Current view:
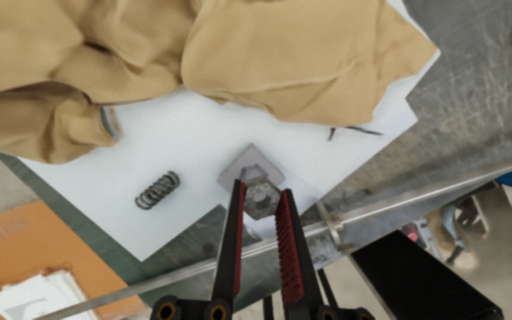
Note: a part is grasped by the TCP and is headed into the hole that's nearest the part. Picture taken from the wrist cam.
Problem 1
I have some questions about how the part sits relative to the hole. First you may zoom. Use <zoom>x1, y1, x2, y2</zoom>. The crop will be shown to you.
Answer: <zoom>190, 120, 310, 240</zoom>
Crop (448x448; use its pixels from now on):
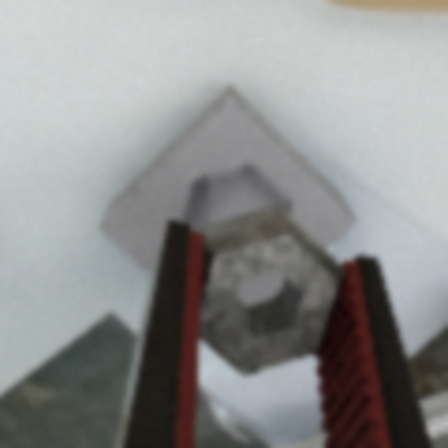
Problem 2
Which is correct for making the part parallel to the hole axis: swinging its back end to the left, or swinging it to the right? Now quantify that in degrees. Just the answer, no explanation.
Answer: Left, 5.7 degrees
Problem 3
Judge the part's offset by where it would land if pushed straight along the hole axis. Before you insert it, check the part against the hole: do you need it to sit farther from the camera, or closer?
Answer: Farther
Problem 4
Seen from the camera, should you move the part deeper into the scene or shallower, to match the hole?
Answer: Deeper
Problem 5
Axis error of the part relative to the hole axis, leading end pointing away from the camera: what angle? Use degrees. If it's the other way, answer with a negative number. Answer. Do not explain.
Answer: 2.0
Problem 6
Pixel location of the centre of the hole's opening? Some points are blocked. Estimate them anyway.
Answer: (235, 219)
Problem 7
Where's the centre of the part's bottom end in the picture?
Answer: (256, 275)
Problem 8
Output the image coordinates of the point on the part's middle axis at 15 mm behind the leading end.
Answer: (267, 303)
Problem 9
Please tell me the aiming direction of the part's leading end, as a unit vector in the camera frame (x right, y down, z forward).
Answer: [-0.14, -0.20, 0.97]
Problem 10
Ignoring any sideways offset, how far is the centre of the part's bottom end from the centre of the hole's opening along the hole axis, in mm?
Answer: Hard to tell at this size: roughly 59 to 83 mm. A closer look would help.
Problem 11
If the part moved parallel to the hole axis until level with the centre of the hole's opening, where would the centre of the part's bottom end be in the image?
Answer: (243, 177)
